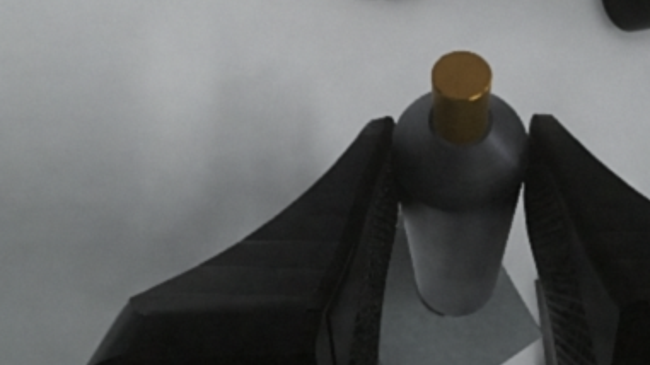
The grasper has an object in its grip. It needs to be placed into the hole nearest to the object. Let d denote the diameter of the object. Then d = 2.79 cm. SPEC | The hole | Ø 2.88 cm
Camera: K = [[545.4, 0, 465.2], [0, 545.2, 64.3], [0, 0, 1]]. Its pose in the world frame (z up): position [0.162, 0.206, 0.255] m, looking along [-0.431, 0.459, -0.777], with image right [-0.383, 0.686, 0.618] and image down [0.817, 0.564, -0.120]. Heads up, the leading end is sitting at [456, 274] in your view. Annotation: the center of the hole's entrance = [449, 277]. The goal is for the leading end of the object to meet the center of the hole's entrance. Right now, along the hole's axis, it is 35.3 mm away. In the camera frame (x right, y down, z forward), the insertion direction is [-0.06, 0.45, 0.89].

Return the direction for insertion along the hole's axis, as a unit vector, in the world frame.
[0.00, 0.62, -0.78]

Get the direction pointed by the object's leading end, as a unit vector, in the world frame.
[0.13, 0.69, -0.72]

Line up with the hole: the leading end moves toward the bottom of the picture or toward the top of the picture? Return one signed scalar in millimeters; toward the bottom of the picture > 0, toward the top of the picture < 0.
-2

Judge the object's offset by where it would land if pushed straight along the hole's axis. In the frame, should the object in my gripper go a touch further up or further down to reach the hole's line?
up

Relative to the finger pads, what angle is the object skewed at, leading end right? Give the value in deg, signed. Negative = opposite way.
0

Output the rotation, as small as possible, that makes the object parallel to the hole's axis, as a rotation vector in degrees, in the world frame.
[-5, 6, 5]

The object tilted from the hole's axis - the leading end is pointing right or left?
right

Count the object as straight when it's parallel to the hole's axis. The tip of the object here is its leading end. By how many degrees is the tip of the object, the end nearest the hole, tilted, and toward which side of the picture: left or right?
2° to the right

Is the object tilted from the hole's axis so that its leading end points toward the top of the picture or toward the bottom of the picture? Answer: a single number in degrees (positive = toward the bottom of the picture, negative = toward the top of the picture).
+9
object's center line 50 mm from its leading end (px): [457, 226]
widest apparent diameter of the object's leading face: 84 px
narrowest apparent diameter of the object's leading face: 80 px
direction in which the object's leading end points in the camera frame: [-0.02, 0.58, 0.82]
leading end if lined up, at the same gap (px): [452, 267]
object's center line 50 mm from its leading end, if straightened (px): [464, 254]
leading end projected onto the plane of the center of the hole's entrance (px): [453, 282]
